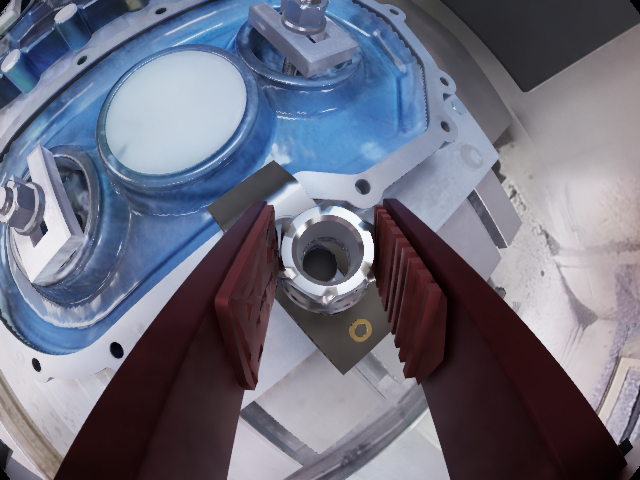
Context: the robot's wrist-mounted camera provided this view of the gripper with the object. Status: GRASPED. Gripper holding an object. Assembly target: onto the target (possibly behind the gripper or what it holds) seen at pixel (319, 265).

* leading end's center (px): [325, 264]
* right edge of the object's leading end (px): [373, 262]
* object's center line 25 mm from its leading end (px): [327, 249]
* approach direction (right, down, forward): [-0.23, 0.11, 0.97]
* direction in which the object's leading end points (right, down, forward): [0.00, 0.23, 0.97]
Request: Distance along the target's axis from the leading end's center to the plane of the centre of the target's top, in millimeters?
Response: Hard to tell from nearly end-on: about 1 to 12 mm. A side view would settle it.
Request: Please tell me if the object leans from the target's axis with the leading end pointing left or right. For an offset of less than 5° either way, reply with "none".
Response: right
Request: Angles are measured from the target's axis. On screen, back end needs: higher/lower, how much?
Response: Lower, 7°
